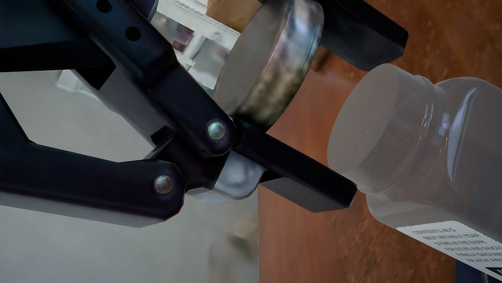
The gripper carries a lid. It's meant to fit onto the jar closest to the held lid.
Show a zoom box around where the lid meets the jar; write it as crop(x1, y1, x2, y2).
crop(230, 0, 490, 260)
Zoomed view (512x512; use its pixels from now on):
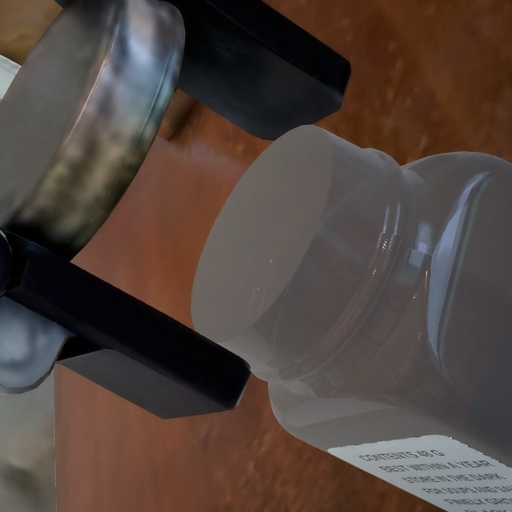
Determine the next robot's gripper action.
Tilt the lid's tail end 3° further from the camera, pivoting on its leading end. Then guide it straight on.
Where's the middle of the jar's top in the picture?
[256, 232]
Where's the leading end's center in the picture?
[95, 144]
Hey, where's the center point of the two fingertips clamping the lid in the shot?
[274, 252]
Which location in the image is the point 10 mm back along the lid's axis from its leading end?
[37, 111]
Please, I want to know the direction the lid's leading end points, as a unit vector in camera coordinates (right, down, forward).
[0.84, 0.44, 0.31]
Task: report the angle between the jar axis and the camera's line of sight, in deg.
68°
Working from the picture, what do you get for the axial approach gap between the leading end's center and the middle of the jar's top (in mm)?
28.4 mm
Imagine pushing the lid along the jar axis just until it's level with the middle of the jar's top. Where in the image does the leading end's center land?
[256, 229]
